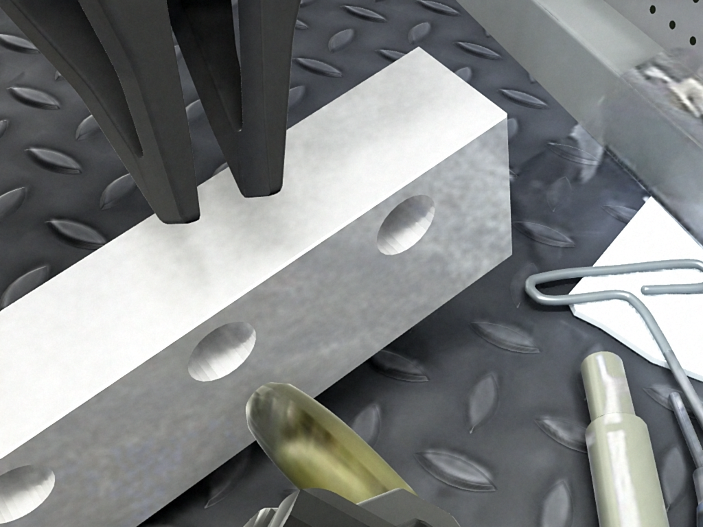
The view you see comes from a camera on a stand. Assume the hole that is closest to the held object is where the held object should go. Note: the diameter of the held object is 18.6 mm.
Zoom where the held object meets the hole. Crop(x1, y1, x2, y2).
crop(80, 217, 390, 527)
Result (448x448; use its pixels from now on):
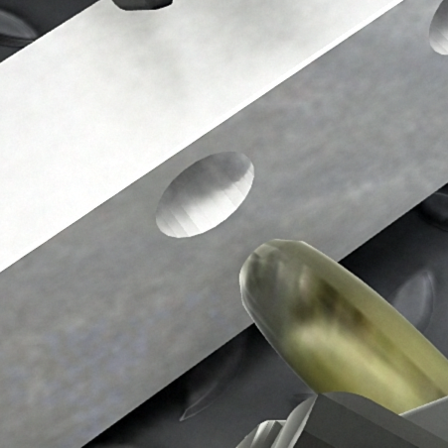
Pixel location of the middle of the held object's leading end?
[261, 262]
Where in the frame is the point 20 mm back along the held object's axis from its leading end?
[340, 336]
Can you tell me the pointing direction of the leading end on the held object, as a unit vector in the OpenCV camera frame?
[-0.69, -0.53, 0.49]
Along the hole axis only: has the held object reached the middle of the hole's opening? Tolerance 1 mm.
no
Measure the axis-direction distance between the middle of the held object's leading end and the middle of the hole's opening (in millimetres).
15.0
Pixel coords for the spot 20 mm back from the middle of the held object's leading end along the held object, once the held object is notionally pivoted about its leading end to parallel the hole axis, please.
[326, 345]
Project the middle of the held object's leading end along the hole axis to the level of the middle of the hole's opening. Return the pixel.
[217, 205]
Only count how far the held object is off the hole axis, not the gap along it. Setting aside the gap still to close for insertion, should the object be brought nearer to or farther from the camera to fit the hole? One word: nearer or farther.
nearer
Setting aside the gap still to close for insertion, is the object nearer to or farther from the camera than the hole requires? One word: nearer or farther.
farther
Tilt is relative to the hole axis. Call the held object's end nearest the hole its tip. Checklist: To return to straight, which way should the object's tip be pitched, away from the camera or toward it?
The tip should be pitched 3° away from the camera.
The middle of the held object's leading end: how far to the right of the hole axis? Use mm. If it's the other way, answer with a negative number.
0.4
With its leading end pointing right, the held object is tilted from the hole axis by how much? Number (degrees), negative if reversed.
-8
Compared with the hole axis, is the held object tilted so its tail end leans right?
yes
